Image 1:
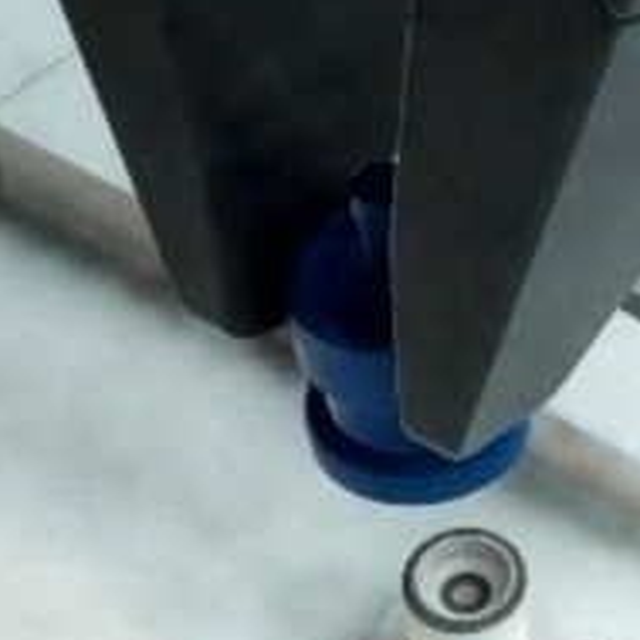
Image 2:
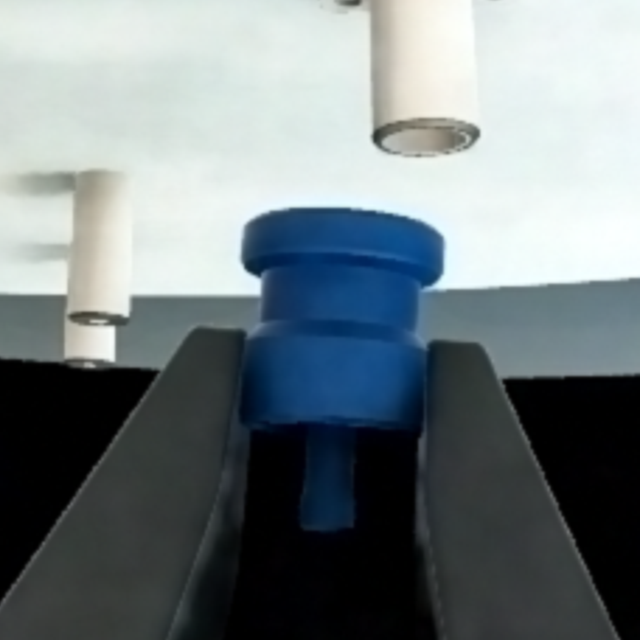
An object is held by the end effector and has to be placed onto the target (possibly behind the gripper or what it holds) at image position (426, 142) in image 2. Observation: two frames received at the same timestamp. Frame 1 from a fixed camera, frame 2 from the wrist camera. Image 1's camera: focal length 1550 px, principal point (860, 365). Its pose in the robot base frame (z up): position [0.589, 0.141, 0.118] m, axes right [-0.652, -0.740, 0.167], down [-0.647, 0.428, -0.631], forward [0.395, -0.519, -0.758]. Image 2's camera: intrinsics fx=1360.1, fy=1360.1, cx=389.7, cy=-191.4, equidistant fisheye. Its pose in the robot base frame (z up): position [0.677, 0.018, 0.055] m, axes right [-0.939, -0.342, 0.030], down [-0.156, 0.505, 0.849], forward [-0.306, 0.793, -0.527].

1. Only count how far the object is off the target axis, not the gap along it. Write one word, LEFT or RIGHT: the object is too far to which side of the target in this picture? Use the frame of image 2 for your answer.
LEFT

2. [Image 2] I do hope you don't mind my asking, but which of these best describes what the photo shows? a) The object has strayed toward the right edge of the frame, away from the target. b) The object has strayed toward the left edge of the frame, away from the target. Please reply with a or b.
b

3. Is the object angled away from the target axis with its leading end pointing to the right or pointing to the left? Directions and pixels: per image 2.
right

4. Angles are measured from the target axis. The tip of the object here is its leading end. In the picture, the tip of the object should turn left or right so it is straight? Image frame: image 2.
left

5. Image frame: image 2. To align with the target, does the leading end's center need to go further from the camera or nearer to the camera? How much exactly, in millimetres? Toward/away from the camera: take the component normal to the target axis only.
further, 4.1 mm

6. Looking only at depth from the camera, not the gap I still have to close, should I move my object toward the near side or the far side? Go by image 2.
Toward the far side.

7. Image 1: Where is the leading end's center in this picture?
(423, 425)

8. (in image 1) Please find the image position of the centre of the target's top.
(465, 576)

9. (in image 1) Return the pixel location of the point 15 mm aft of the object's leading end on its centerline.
(396, 265)

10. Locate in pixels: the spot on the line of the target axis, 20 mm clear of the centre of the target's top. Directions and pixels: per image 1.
(456, 397)

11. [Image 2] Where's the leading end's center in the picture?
(344, 230)

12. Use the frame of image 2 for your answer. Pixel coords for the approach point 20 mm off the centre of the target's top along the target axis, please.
(436, 397)

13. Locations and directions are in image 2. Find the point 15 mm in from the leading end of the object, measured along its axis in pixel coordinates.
(331, 434)

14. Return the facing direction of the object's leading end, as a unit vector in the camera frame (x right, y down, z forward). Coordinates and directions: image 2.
[0.05, -0.85, 0.53]

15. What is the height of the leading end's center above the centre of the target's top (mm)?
8.0 mm

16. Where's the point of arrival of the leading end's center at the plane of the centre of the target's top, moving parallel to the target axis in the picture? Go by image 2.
(342, 127)

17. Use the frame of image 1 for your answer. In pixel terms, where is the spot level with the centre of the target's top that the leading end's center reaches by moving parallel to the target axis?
(428, 492)

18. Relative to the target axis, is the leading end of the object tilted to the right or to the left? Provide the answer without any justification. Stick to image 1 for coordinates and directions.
right

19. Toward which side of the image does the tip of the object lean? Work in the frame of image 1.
Right
